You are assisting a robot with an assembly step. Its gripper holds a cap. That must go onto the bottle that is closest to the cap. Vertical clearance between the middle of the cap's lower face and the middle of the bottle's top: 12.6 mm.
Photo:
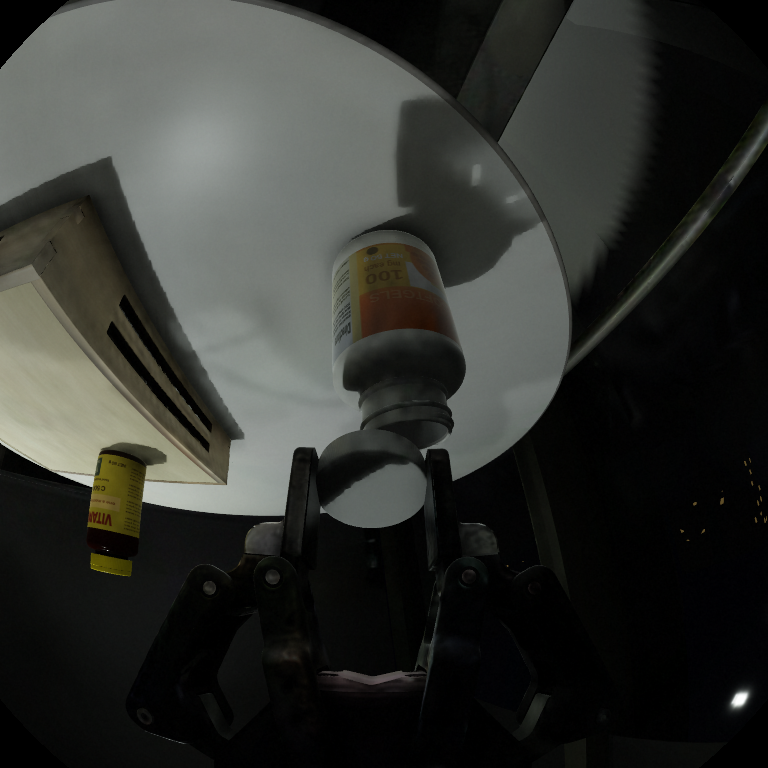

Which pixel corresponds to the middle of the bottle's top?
[408, 438]

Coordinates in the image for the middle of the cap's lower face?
[371, 472]

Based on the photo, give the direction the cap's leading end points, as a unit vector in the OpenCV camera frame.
[-0.03, -0.47, 0.88]

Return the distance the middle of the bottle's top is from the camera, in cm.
13.4 cm

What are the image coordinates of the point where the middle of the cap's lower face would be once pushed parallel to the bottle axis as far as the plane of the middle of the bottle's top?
[369, 441]

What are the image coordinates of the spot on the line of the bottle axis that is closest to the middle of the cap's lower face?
[412, 469]

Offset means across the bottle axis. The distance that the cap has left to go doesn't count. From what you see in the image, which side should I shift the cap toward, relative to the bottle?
The right

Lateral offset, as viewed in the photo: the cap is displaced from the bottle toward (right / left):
Left

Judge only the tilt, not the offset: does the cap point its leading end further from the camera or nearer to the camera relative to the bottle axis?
Further

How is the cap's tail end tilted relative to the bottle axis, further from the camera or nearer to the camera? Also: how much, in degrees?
31 degrees nearer

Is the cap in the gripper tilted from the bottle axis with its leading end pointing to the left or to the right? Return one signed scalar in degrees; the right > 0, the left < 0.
1

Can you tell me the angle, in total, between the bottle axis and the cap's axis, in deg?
31
